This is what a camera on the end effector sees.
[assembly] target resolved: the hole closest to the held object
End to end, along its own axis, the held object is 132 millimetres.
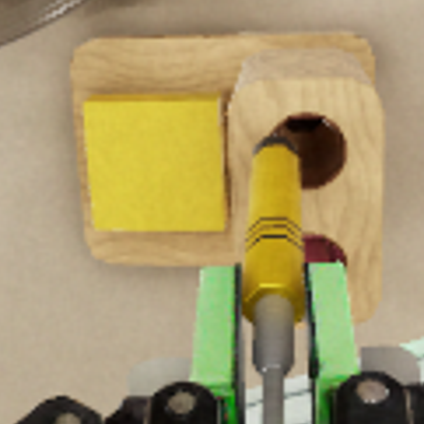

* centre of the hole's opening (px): (306, 152)
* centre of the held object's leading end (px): (275, 154)
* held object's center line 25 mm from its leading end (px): (275, 195)
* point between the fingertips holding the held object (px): (274, 302)
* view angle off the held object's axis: 25 degrees
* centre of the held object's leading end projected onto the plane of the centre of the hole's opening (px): (275, 151)
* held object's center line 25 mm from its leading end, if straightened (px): (274, 181)
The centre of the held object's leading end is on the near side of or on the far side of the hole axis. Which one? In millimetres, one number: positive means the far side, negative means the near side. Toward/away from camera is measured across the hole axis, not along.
-0.4
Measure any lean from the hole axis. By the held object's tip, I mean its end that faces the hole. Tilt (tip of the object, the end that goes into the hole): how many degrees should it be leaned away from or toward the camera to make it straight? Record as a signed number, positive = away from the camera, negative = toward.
9°
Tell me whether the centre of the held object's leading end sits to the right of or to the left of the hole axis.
left
